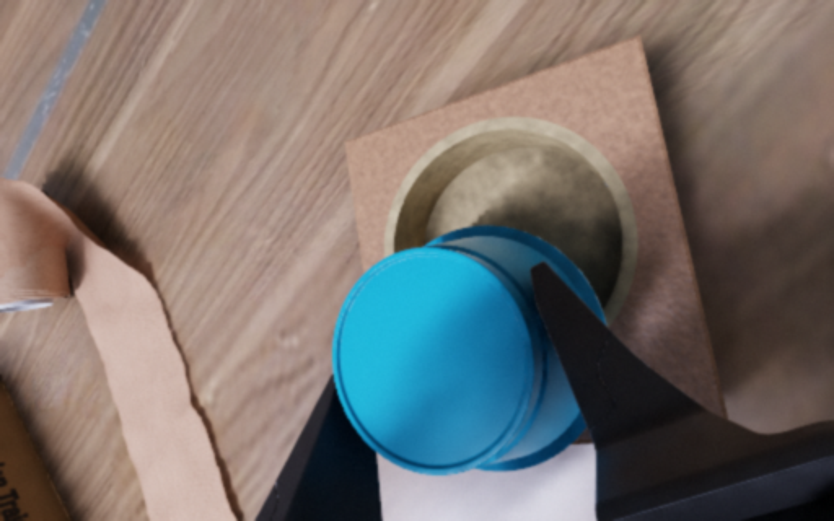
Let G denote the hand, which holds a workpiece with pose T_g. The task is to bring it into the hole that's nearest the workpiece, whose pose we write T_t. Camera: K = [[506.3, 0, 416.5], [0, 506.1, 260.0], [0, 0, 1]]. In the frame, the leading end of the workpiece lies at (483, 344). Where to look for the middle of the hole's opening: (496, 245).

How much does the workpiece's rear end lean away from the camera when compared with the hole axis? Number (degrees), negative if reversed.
1
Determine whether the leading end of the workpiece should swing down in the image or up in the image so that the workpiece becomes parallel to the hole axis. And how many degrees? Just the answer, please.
up, 1°
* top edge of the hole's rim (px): (490, 131)
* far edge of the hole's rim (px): (393, 254)
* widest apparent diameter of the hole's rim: 237 px
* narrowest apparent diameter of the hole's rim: 227 px
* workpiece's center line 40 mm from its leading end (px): (426, 357)
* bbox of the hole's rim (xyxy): [393, 129, 622, 363]
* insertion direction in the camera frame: [0.44, 0.05, 0.90]
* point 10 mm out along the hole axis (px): (486, 243)
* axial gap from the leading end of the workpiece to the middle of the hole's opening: 9.3 mm
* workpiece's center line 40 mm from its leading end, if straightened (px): (430, 361)
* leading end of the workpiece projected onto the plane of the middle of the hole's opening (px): (492, 342)
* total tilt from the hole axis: 2°
